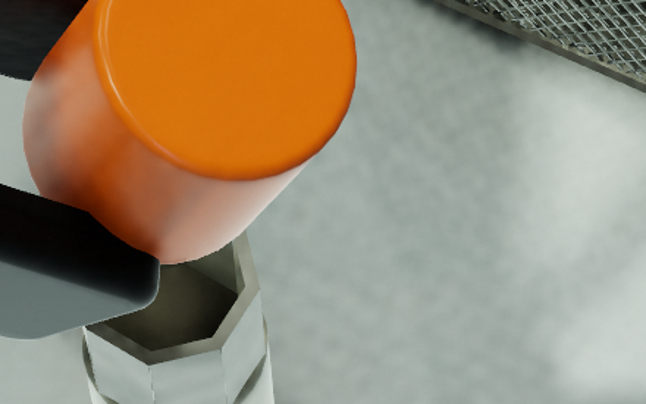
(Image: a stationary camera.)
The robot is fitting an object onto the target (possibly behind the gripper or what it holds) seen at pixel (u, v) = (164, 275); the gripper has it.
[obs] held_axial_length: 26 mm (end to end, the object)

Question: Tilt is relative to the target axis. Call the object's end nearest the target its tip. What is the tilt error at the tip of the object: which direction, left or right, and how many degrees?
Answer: Left, 18°
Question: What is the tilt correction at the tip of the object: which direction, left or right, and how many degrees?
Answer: Right, 18°
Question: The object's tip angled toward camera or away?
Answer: away
